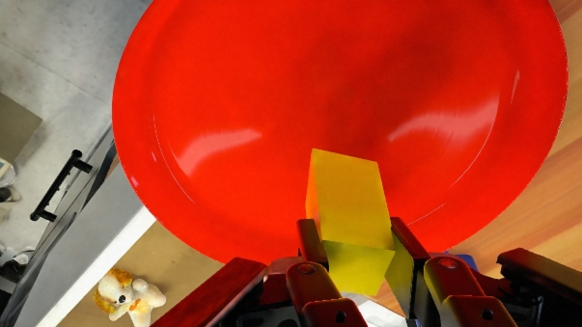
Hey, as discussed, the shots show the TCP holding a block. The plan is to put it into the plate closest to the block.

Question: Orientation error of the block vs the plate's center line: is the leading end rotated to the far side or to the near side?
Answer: Near side
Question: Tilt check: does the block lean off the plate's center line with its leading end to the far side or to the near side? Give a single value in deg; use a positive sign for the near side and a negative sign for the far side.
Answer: 11
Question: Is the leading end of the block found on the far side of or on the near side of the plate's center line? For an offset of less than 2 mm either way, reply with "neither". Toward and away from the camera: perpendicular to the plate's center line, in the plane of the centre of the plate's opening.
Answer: Far side
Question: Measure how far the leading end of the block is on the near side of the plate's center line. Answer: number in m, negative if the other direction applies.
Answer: -0.0099
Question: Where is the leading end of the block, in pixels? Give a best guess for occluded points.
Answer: [339, 184]
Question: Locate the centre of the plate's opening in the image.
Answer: [333, 154]
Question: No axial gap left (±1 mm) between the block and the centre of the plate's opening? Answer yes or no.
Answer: No
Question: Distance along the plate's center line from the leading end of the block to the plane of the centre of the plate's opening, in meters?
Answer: 0.0080 m
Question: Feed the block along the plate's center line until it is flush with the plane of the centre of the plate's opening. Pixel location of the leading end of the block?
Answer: [337, 172]
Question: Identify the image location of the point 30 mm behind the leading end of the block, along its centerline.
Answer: [348, 247]
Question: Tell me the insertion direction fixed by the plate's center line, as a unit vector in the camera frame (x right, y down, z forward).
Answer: [0.00, -0.66, 0.75]
